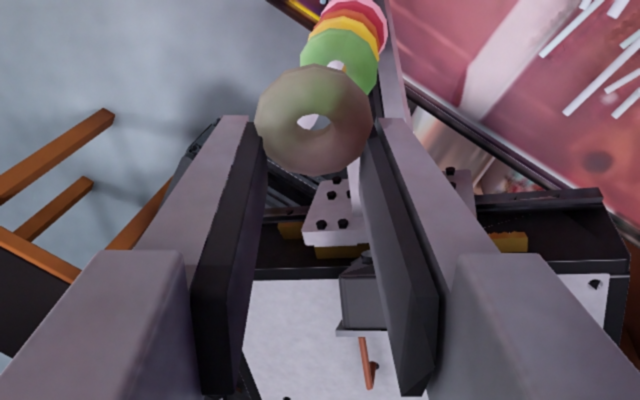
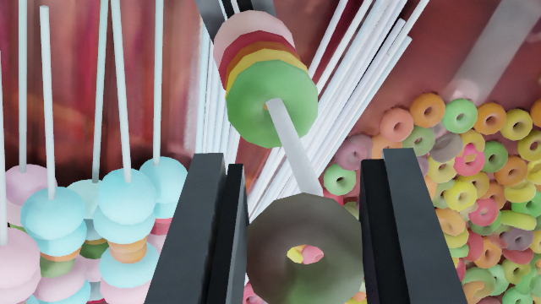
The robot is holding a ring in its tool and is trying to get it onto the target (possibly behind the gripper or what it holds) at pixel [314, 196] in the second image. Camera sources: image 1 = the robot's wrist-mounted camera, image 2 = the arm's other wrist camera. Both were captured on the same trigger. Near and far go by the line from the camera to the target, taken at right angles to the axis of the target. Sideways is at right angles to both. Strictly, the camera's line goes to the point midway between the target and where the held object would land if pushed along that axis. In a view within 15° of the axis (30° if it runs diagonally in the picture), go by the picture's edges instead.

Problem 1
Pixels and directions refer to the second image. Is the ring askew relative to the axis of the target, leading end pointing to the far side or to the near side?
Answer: Far side
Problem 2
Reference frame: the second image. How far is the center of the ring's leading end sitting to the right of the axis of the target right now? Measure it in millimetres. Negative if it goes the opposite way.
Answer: -4
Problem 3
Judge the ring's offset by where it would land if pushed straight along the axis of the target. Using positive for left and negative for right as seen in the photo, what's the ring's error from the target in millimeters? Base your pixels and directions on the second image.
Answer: +4 mm
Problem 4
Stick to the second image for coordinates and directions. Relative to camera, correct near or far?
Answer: Near
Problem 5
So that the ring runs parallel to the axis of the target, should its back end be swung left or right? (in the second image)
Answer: Right
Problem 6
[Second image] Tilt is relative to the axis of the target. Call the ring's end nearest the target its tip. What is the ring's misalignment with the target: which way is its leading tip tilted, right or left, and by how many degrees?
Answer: Right, 10 degrees
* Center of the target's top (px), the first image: [304, 122]
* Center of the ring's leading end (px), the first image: [313, 109]
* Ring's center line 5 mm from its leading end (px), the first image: [313, 126]
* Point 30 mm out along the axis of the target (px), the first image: [247, 219]
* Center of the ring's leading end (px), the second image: [305, 241]
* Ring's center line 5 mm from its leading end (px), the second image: [305, 259]
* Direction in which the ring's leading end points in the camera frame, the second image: [0.05, -0.37, 0.93]
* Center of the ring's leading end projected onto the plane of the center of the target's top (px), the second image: [298, 223]
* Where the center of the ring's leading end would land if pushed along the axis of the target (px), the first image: [319, 99]
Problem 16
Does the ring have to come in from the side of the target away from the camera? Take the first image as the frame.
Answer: No
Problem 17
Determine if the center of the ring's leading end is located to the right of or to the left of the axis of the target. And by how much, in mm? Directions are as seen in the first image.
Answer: 0 mm
